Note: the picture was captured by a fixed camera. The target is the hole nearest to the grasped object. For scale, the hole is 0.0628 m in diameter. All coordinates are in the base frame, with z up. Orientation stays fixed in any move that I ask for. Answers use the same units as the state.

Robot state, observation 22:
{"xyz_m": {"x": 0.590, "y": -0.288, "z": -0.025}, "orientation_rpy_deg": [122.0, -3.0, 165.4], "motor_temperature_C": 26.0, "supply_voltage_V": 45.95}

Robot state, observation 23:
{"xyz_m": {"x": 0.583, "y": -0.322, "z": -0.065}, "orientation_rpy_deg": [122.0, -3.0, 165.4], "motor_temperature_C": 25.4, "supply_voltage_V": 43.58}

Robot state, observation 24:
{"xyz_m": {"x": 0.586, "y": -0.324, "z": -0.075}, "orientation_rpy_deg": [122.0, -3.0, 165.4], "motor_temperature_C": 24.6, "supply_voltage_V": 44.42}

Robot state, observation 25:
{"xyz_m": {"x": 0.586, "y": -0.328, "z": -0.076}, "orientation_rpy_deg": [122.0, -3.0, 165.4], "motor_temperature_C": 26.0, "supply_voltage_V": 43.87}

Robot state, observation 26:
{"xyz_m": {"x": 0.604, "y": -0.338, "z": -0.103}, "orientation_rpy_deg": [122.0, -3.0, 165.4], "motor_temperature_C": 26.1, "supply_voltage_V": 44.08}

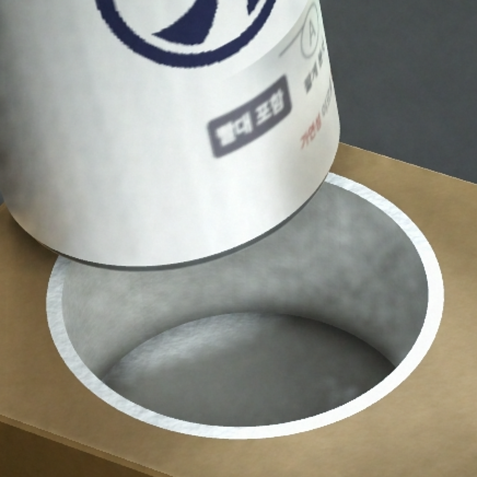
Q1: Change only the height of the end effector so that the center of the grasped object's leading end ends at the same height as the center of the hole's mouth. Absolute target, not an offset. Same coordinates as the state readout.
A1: {"x": 0.604, "y": -0.338, "z": -0.112}
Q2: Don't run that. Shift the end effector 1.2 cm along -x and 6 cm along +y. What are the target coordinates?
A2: {"x": 0.592, "y": -0.278, "z": -0.103}
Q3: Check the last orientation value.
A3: [122.0, -3.0, 165.4]
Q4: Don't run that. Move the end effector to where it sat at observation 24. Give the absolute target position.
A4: {"x": 0.586, "y": -0.324, "z": -0.075}
